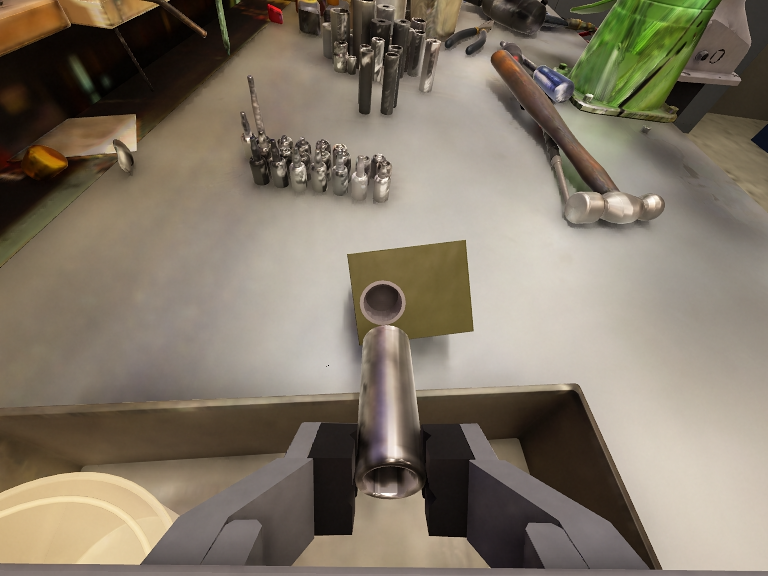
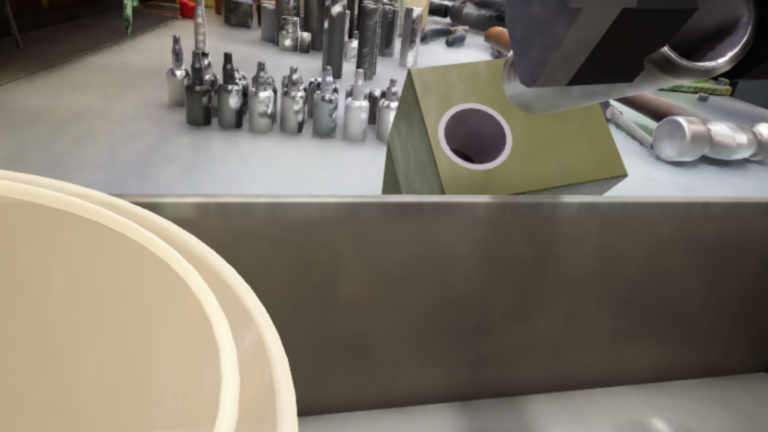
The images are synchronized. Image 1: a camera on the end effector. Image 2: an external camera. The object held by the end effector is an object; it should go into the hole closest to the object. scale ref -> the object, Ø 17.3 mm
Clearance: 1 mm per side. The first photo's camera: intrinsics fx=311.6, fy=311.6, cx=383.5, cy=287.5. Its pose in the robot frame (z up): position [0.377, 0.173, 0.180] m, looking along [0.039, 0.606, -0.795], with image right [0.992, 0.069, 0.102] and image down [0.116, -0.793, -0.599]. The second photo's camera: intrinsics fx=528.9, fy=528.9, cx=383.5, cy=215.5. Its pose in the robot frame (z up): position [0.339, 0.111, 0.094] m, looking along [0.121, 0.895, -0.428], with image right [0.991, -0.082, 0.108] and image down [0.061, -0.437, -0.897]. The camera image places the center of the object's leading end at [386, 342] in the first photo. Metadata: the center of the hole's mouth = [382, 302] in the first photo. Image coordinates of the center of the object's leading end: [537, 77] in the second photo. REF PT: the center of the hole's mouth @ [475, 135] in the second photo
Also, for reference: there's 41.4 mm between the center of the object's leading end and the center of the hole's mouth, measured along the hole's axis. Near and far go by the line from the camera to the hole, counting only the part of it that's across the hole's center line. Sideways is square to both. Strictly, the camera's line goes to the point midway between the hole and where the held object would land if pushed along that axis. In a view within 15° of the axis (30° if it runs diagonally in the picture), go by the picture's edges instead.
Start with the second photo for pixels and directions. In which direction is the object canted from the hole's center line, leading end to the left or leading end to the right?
left
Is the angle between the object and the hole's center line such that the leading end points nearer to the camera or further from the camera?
further
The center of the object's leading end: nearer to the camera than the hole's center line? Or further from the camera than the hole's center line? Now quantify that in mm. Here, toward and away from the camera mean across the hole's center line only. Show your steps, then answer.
Leading end at [537, 77], hole at [475, 135]
Gap along the axis ≈ 41.4 mm
Pushed straight in, it lands at [480, 159]
Its miss has a component of 17.1 px nearer to the camera
Scale that way ≈ 2.87 px/mm
Offset = 17.1 / 2.87 = 6.0 mm
So: nearer, 6.0 mm
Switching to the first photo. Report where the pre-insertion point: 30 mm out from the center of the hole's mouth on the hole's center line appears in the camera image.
[384, 315]
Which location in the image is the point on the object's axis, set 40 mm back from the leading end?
[388, 444]
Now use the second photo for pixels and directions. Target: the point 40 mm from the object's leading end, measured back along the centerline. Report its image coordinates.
[655, 30]
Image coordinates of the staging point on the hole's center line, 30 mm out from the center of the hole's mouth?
[511, 77]
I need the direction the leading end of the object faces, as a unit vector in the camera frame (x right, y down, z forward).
[-0.16, -0.08, 0.98]
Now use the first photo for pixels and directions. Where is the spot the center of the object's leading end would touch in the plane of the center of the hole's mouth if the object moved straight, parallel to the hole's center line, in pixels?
[383, 318]
